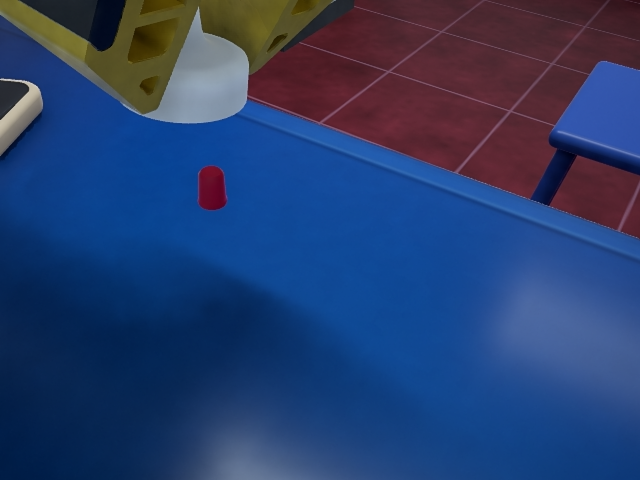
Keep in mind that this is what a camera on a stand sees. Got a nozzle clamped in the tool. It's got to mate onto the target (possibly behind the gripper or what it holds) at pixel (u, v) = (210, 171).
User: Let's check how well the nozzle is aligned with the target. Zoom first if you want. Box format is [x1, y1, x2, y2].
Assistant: [70, 20, 260, 210]
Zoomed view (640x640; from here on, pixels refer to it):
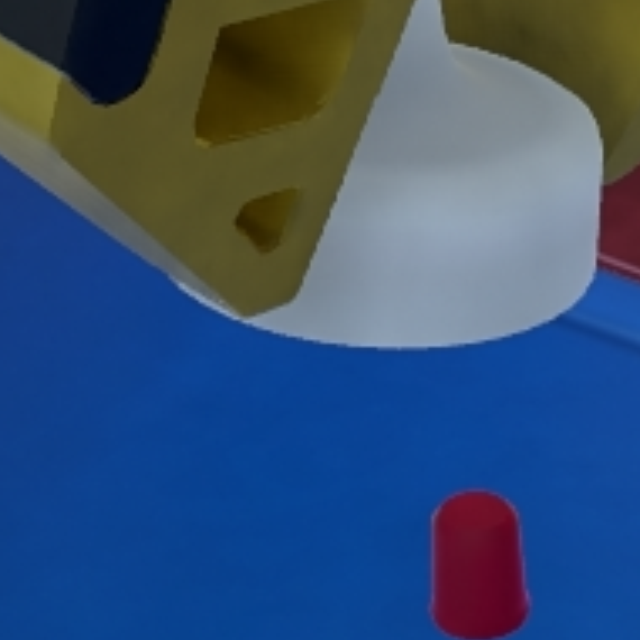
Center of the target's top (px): (474, 510)
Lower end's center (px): (379, 251)
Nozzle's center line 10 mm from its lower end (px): (380, 122)
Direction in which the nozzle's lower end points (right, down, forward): [-0.13, 0.81, 0.58]
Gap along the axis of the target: 0.0251 m
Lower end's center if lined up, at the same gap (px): (458, 235)
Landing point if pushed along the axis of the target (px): (402, 528)
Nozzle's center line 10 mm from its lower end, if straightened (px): (369, 125)
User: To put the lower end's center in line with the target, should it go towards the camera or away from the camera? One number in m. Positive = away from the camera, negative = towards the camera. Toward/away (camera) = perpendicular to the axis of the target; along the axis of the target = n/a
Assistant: 0.0021
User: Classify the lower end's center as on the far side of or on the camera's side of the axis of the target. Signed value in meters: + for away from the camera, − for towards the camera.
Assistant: -0.0021
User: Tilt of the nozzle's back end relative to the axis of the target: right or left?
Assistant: Right
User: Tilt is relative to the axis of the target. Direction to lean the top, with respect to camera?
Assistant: Toward the camera.
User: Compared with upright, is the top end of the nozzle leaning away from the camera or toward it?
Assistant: away
